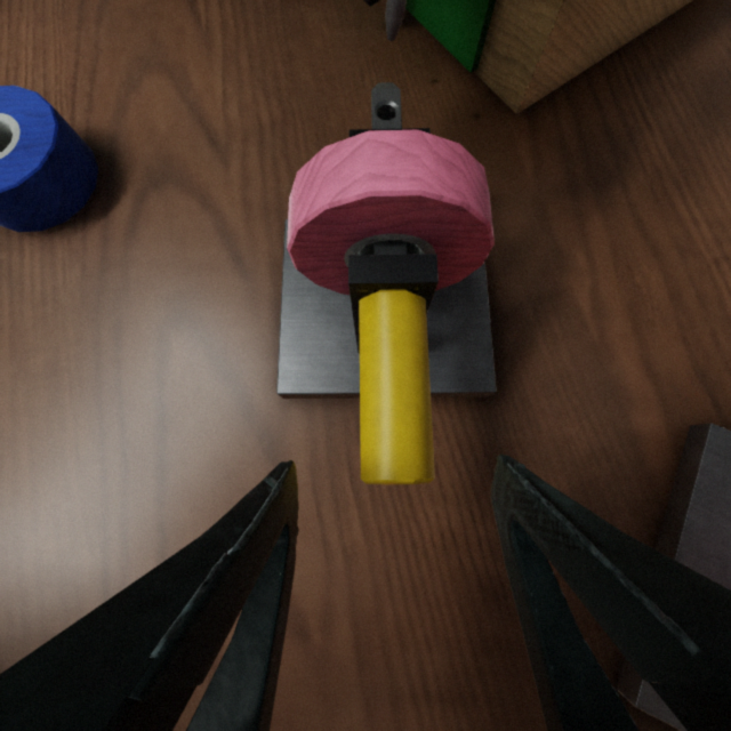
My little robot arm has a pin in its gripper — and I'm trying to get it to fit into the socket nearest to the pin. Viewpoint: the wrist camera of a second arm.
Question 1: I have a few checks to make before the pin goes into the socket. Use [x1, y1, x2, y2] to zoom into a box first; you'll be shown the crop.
[300, 0, 490, 190]
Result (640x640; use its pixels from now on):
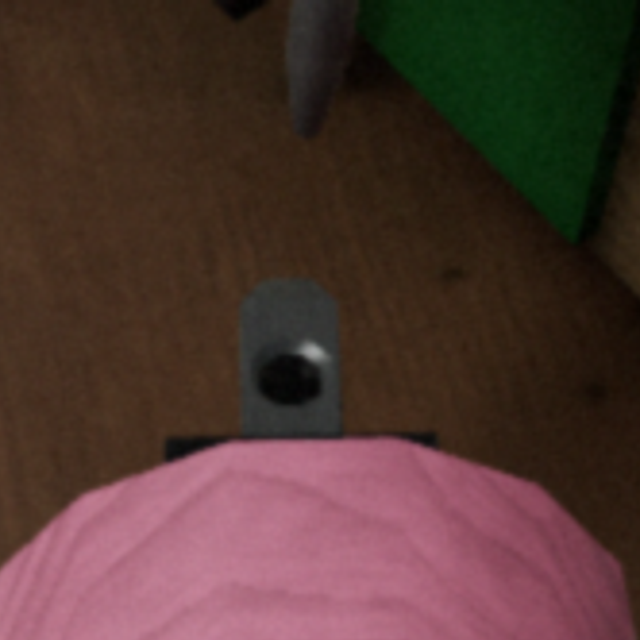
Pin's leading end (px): x=305, y=133
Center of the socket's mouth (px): x=291, y=372
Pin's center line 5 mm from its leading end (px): x=315, y=68
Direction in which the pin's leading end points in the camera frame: [-0.11, 0.40, 0.91]
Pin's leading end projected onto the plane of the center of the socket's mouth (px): x=295, y=372
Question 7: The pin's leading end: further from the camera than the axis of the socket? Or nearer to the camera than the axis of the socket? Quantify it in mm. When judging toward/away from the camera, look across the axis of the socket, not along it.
Further, 0.1 mm
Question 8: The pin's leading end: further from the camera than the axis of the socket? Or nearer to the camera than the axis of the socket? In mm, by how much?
Further, 0.1 mm
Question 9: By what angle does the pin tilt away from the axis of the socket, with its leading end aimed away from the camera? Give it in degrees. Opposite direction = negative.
-10
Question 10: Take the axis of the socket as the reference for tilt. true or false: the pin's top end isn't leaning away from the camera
false
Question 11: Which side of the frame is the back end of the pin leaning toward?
Right
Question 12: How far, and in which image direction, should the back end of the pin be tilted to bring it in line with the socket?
7° to the left
